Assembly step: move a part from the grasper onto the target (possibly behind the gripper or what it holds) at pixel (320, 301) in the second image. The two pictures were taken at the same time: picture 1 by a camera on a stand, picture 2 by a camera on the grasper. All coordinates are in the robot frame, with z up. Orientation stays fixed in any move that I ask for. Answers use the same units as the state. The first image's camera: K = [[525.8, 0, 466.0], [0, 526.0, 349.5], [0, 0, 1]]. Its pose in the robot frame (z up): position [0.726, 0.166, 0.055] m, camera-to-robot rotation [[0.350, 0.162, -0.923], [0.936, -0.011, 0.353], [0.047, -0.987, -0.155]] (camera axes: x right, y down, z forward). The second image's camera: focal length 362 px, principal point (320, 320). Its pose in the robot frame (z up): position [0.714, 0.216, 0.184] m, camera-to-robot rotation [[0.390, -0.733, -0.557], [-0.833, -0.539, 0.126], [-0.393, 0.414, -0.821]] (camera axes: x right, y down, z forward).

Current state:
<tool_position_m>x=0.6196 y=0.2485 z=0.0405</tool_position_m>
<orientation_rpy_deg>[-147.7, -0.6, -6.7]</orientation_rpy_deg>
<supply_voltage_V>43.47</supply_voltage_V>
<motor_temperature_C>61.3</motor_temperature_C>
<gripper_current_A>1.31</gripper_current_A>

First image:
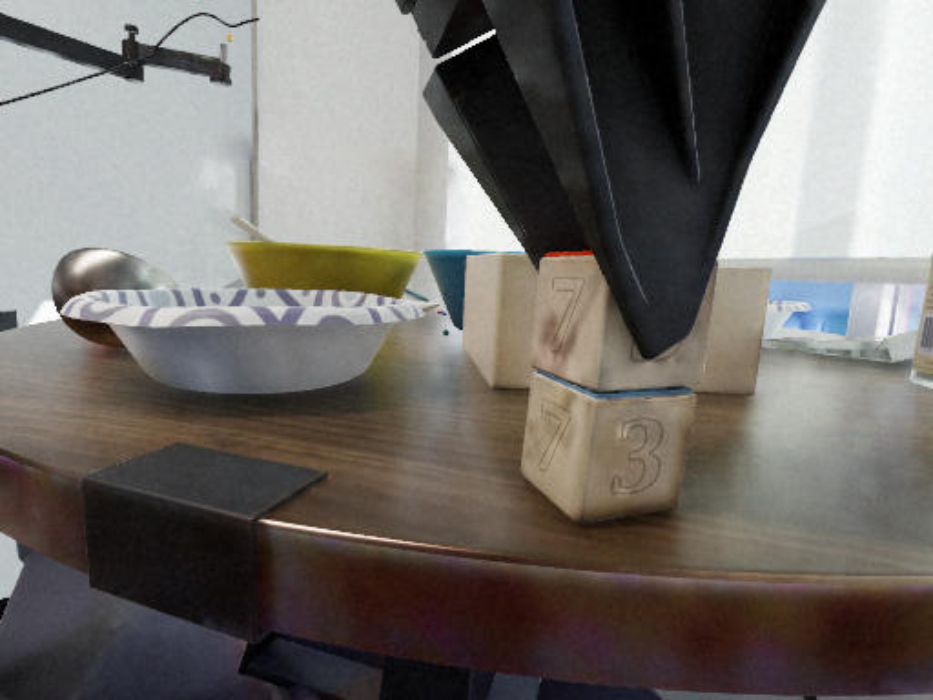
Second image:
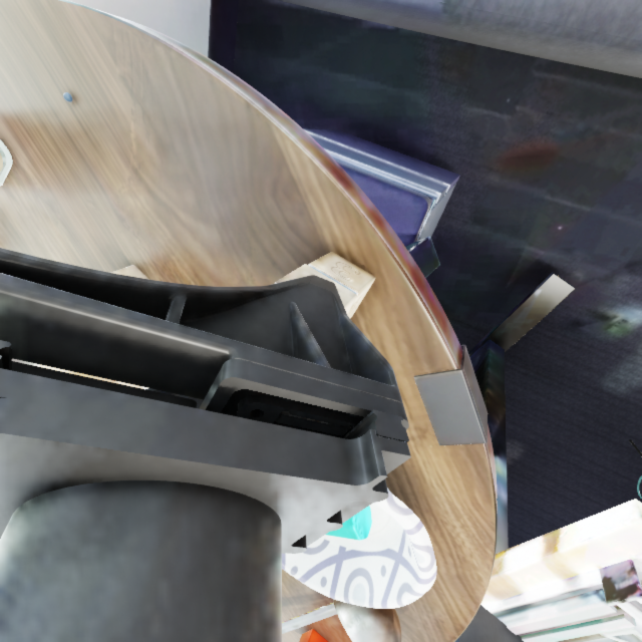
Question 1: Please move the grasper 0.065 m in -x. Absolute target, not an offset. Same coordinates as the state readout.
x=0.5546 y=0.2485 z=0.0405
